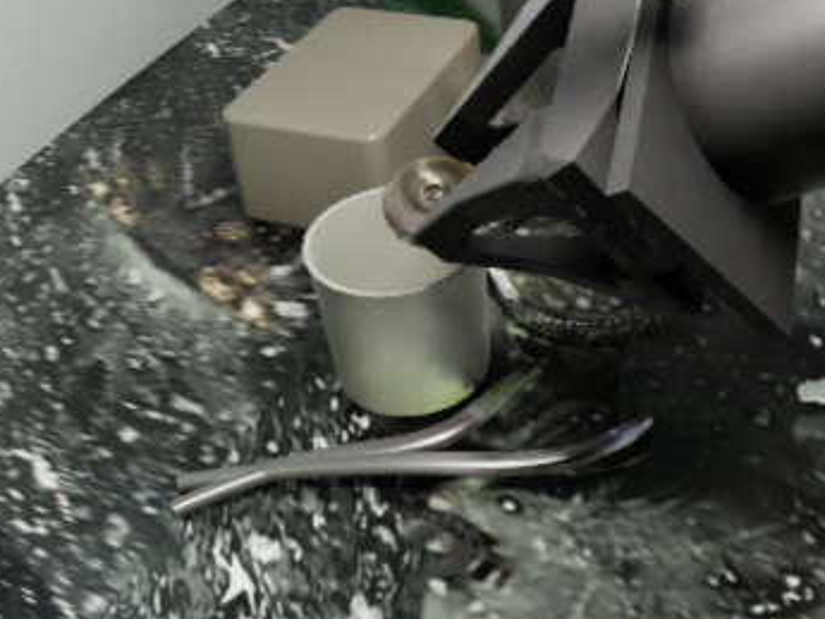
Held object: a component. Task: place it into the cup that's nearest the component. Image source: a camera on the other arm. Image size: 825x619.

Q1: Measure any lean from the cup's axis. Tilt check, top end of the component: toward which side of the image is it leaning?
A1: Left

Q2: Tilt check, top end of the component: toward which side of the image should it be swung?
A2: Right

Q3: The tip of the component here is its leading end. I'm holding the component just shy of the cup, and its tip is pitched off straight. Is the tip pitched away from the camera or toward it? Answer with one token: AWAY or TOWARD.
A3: AWAY

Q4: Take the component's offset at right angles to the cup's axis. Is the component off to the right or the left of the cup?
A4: It's off to the right.

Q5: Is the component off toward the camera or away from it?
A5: toward
